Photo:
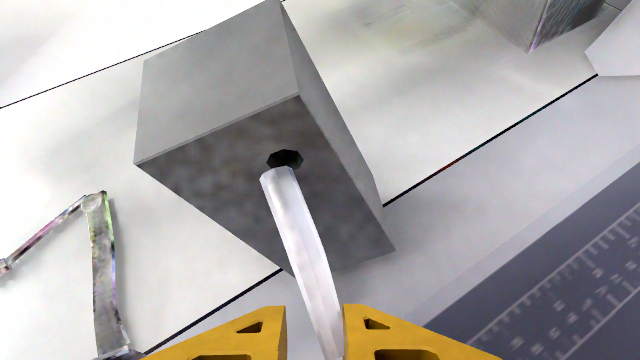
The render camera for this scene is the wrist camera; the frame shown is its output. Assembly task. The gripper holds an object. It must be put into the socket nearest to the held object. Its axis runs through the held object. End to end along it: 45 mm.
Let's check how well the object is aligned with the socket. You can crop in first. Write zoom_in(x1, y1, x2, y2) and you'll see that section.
zoom_in(190, 100, 360, 270)
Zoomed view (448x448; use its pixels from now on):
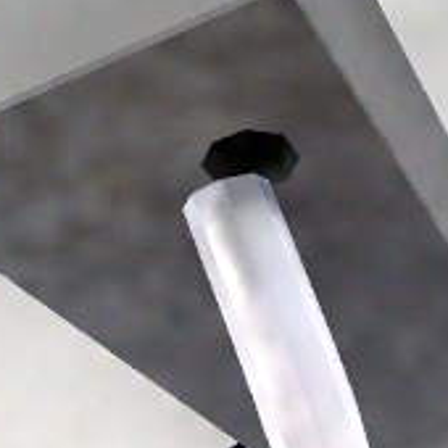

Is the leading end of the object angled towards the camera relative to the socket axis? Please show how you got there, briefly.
If it were straight, the object would be seen about 53° from end-on
It's seen about 70° from end-on
Its rear end leans 70 - 53 = 17° away from the camera, so its leading end points towards the camera
Answer: Yes

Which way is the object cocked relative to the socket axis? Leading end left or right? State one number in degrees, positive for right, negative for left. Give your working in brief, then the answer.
Leading end at (226, 194)
20 mm back along its center line: (298, 394)
If it were straight, that would be at (254, 384)
The difference has a component of 42.5 px right
At about 11.65 px/mm, that's 42.5 / 11.65 = 3.6 mm
Its rear end leans asin(3.6 / 20) = 10° that way, so its leading end points left
Answer: -10

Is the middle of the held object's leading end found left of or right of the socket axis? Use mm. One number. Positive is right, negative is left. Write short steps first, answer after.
Leading end at (226, 194), socket at (250, 161)
Gap along the axis ≈ 3.4 mm
Pushed straight in, it lands at (221, 166)
Its miss has a component of 29.4 px left
Scale that way ≈ 10.46 px/mm
Offset = 29.4 / 10.46 = 2.8 mm
Answer: -2.8
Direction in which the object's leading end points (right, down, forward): [-0.35, -0.89, 0.28]
